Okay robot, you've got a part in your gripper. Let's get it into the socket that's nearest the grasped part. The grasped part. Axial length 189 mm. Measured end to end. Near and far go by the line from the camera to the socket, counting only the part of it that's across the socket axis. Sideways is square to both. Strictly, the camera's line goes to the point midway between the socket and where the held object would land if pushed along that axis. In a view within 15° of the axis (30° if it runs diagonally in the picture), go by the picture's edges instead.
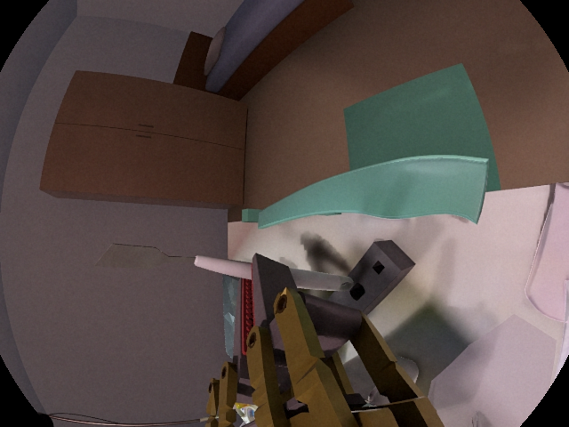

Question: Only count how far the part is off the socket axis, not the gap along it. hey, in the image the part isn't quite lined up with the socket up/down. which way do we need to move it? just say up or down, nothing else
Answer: down
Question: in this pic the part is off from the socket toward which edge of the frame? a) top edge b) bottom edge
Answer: a
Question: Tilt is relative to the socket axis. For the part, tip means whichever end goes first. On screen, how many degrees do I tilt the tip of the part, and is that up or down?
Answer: 12.9°, up
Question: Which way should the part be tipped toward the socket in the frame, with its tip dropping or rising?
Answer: rising
